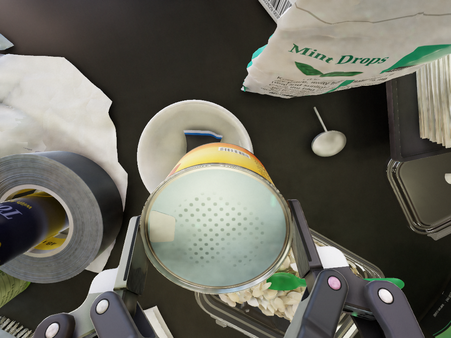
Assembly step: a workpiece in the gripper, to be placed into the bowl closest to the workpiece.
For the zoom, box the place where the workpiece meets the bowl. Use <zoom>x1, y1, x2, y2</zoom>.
<zoom>60, 10, 340, 290</zoom>
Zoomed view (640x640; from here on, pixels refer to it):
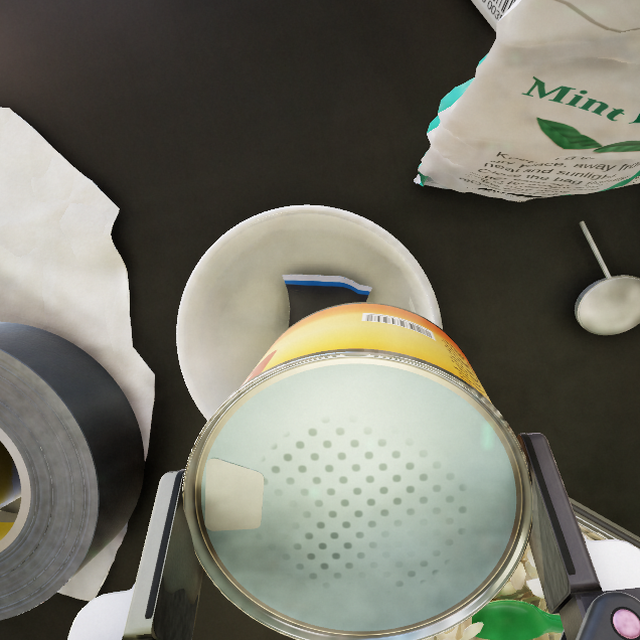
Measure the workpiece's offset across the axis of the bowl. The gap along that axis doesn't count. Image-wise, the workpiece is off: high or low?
Low
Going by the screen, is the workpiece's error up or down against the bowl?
The error is down on the screen.
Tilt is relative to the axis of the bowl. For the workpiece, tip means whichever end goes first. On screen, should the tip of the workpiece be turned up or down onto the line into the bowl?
down
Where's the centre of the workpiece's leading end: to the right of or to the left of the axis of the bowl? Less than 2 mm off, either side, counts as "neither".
Right
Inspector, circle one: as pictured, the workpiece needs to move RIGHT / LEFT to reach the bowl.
Left
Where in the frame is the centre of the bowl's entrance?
[309, 343]
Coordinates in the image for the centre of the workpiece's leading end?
[365, 415]
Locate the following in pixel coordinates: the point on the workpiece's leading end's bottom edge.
[366, 512]
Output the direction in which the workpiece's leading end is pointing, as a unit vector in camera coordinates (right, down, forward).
[0.00, -0.32, 0.95]
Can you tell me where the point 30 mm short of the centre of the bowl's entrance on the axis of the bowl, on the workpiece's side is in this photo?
[296, 353]
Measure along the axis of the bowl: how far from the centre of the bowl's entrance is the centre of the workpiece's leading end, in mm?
Unclear from nearly end-on: roughly 24 to 46 mm. A look from the side would help.
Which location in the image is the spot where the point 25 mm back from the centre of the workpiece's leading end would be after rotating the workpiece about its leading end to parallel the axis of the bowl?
[363, 436]
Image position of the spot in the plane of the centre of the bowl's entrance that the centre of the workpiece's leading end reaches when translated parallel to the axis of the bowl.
[368, 394]
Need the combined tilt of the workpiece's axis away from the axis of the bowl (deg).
10
